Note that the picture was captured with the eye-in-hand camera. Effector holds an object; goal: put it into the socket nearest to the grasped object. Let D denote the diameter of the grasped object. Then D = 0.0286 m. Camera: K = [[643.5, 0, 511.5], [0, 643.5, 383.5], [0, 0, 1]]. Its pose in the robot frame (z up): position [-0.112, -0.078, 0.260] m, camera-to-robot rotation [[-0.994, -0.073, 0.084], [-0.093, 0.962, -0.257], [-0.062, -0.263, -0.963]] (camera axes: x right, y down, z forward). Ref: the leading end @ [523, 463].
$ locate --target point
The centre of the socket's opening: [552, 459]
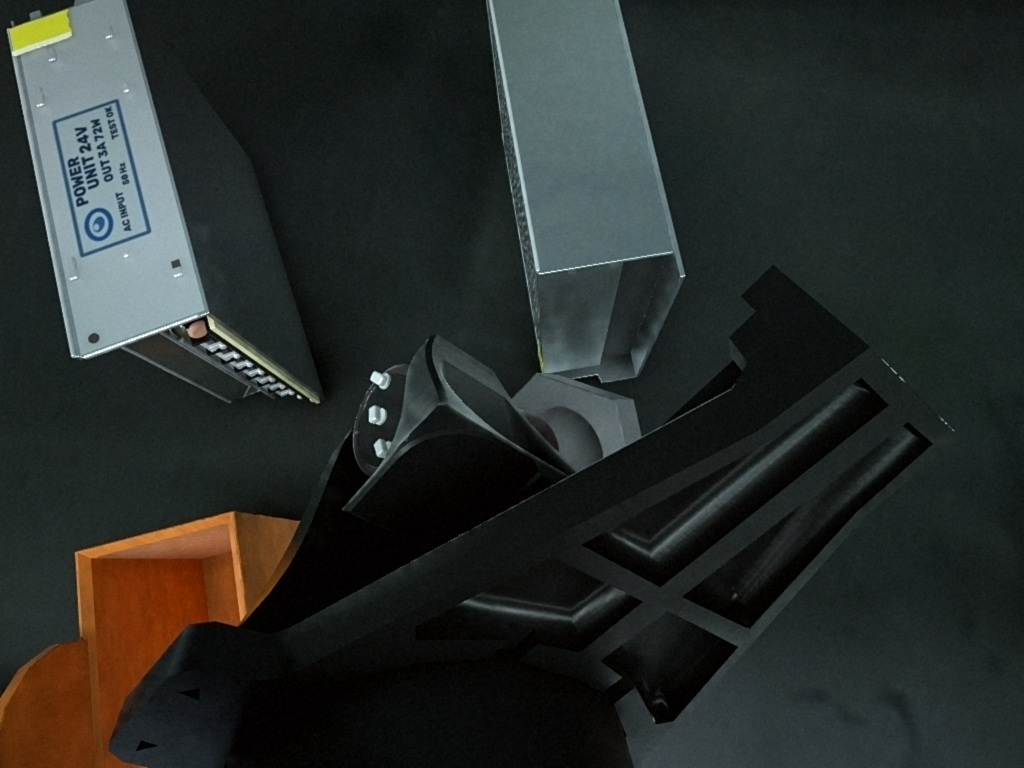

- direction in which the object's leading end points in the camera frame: [0.67, 0.30, 0.68]
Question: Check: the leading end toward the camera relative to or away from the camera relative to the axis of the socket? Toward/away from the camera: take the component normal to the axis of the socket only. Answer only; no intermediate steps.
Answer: away
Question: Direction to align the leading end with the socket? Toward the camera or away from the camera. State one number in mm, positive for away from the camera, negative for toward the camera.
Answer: -3.2
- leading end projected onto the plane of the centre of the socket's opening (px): [543, 459]
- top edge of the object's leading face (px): [524, 417]
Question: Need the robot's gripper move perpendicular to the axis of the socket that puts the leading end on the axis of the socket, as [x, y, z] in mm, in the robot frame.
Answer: [-2.9, -0.1, 1.4]
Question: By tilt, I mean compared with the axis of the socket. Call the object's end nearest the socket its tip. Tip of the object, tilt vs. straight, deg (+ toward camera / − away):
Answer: 11.6°
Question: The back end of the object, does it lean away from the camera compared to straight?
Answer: Yes
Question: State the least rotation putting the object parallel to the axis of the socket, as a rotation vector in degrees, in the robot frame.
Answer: [-13, -14, 10]
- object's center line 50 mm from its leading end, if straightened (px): [418, 480]
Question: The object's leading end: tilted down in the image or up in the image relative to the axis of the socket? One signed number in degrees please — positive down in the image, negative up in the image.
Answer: 18.4
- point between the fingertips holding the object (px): [415, 409]
